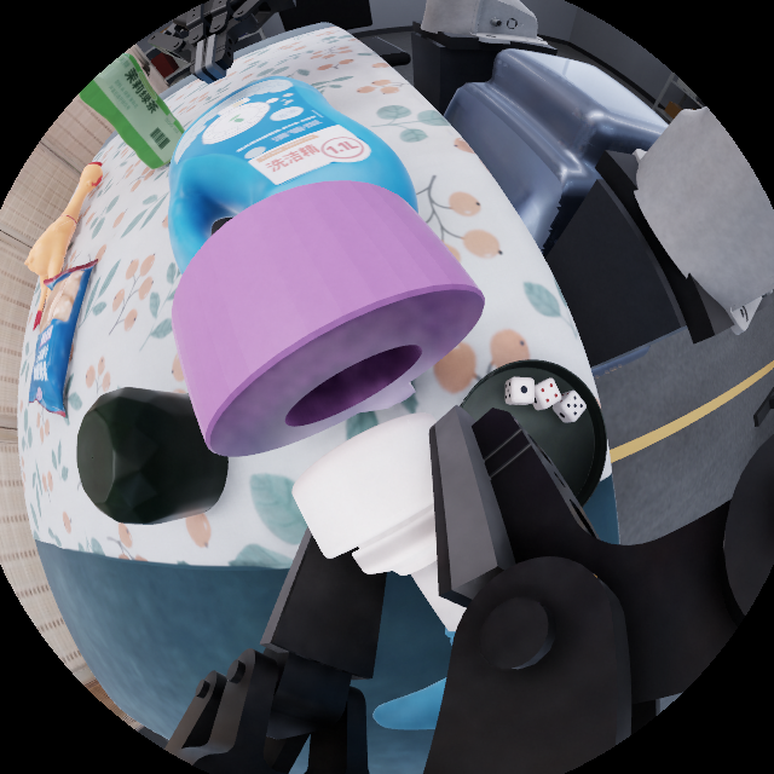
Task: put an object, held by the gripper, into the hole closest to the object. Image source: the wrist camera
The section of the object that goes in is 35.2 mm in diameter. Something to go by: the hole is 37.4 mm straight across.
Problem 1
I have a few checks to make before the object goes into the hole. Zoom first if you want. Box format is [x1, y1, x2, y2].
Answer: [100, 300, 560, 760]
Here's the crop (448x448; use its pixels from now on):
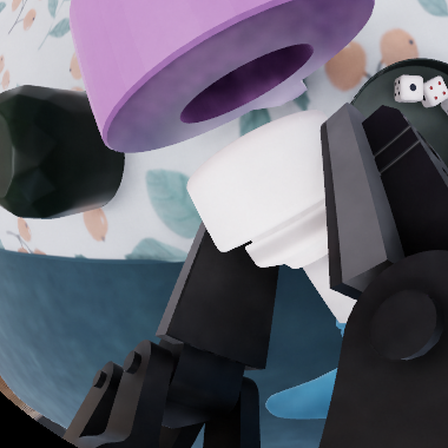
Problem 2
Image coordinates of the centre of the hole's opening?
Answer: [248, 87]
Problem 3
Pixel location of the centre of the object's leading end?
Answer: [258, 156]
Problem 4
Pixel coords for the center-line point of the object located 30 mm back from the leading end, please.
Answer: [329, 270]
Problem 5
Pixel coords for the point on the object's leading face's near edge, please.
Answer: [240, 134]
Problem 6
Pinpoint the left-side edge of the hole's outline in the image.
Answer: [183, 122]
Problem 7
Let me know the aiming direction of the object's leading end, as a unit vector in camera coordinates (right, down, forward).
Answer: [-0.50, -0.75, 0.42]
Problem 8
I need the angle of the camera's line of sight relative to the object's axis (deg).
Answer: 75°
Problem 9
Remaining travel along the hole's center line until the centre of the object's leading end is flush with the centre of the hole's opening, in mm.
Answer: 16 mm
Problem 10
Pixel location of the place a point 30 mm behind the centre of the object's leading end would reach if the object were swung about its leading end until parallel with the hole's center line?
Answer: [322, 262]
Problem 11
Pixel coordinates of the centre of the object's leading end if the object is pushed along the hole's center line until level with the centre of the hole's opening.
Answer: [225, 95]
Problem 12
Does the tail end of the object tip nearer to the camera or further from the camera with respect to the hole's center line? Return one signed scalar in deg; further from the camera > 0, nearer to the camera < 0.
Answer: -15
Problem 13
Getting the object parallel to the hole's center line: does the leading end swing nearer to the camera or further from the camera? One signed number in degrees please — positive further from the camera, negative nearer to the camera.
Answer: -15
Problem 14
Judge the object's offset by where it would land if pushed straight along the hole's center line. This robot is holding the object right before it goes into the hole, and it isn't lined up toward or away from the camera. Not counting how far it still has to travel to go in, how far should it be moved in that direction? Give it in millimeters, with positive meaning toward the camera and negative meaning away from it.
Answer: -4 mm
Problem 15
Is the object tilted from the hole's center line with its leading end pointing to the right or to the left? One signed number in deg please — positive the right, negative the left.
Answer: -1
